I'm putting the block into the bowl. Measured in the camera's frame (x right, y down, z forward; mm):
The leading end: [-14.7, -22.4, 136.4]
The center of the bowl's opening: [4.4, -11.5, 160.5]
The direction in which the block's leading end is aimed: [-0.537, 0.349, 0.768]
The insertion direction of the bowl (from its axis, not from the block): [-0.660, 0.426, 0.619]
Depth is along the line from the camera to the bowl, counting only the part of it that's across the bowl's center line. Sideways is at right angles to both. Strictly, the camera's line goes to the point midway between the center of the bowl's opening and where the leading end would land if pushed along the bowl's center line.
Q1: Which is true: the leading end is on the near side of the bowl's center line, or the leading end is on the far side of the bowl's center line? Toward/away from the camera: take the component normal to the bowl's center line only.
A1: near side

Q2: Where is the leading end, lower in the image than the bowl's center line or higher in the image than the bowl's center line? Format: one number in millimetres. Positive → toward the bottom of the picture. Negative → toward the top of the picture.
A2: -22.9

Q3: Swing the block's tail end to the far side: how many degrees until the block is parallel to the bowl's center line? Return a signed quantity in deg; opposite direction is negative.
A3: 12
